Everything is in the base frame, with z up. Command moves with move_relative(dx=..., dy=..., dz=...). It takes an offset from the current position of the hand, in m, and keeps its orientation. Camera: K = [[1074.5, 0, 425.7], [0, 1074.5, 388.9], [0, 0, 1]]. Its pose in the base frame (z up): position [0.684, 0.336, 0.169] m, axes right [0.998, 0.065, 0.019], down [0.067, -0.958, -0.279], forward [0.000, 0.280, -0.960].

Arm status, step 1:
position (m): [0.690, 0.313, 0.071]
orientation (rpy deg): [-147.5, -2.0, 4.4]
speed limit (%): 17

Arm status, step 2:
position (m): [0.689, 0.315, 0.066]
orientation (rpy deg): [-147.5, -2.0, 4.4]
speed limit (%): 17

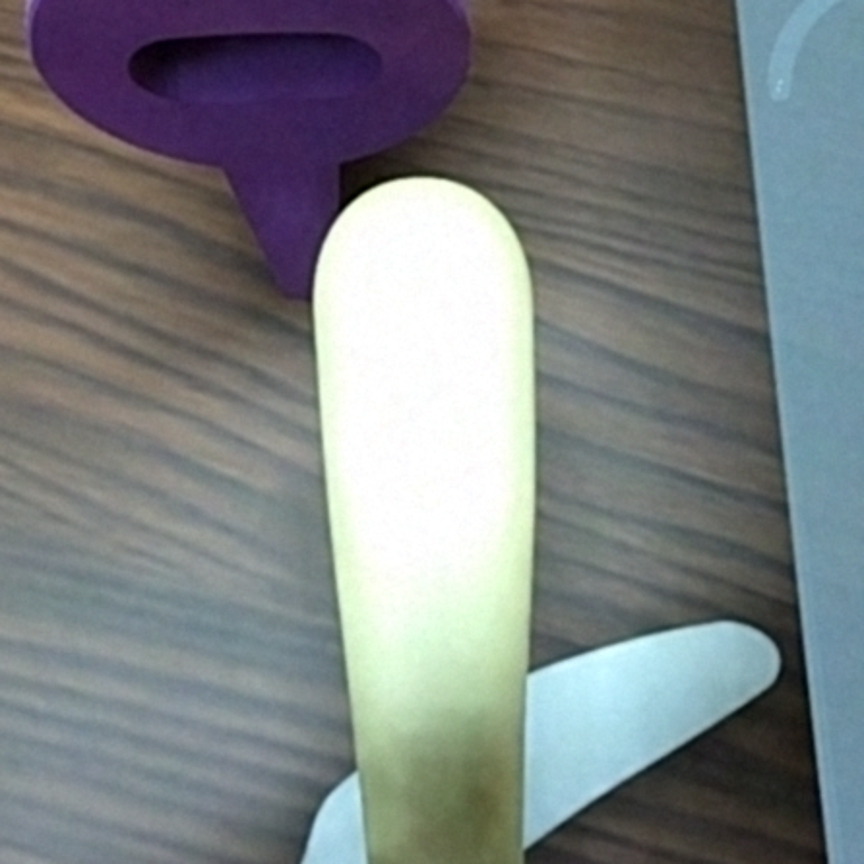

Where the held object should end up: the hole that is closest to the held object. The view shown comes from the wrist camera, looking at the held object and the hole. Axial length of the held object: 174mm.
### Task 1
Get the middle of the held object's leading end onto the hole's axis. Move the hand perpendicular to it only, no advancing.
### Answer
move_relative(dx=-0.016, dy=-0.002, dz=0.004)

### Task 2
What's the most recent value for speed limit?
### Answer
17%

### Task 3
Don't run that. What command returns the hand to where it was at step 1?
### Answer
move_relative(dx=0.001, dy=-0.002, dz=0.005)
